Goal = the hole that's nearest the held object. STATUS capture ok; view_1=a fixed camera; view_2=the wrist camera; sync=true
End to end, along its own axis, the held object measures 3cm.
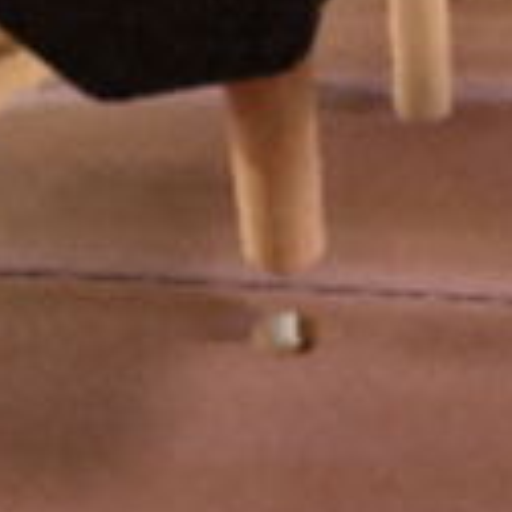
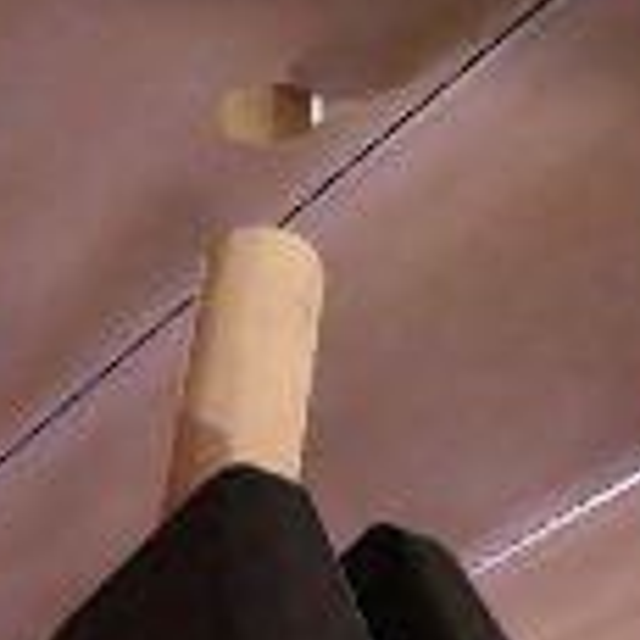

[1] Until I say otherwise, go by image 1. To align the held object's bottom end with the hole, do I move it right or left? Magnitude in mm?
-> left, 0.5 mm

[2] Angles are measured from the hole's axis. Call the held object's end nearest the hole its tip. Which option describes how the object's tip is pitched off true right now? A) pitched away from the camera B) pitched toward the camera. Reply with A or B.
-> A

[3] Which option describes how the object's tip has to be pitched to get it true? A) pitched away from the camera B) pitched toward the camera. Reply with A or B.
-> B
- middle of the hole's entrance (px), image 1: (287,334)
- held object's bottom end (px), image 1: (284,252)
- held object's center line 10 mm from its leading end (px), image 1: (274,138)
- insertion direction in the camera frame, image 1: [0.10, 0.79, 0.60]
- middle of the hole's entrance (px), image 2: (268,113)
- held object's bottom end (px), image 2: (265,252)
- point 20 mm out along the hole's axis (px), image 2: (296,506)
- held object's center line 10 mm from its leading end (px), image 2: (234,449)
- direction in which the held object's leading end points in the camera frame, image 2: [0.10, -0.77, 0.63]
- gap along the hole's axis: 7.4 mm
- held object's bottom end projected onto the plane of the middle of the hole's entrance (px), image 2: (256,118)
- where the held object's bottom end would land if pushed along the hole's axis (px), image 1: (294,337)

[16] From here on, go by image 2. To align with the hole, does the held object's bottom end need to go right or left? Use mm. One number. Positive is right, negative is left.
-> +0.6
